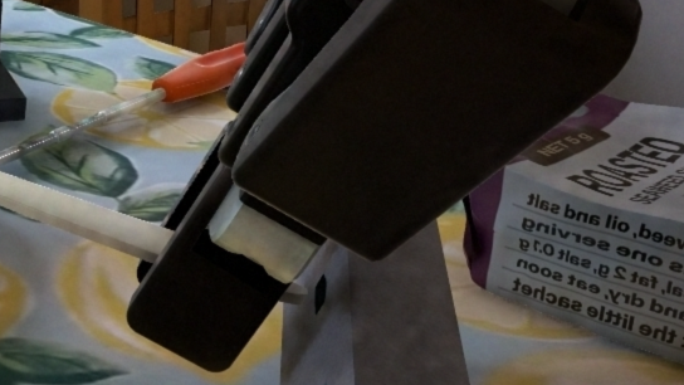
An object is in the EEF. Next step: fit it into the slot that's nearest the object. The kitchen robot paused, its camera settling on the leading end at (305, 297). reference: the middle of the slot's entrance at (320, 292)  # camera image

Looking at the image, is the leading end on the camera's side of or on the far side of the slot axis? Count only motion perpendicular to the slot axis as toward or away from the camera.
far side
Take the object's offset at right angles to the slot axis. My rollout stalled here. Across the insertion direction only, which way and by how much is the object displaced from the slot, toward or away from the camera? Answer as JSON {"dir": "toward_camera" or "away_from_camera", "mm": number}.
{"dir": "away_from_camera", "mm": 1.6}
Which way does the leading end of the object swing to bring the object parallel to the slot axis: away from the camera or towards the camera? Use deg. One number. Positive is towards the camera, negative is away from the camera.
-3
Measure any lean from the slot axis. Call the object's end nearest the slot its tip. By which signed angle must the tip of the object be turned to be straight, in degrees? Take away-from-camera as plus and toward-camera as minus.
+3°
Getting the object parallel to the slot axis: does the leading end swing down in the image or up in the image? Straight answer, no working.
down
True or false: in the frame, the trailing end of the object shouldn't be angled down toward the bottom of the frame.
True
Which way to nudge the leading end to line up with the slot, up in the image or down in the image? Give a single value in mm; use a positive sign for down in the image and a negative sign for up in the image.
-2.0
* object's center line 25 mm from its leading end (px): (181, 251)
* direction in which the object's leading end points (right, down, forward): [0.94, 0.35, -0.03]
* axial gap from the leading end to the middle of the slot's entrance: 1.9 mm
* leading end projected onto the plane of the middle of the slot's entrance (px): (314, 301)
